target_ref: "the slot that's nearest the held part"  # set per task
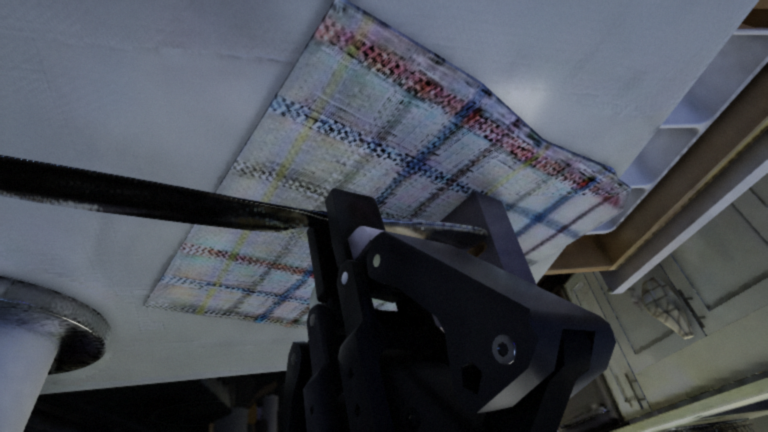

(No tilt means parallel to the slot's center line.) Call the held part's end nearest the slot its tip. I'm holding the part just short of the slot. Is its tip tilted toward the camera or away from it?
Away from the camera.

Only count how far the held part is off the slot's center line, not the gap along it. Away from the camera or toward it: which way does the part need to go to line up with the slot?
away

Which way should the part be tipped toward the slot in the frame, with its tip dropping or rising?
dropping

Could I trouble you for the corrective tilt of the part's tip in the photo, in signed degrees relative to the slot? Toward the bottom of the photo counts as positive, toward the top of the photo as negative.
+7°

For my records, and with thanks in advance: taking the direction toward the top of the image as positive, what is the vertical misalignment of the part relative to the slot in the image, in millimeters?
+9.7 mm

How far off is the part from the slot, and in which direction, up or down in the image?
9.7 mm up

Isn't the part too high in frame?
Yes
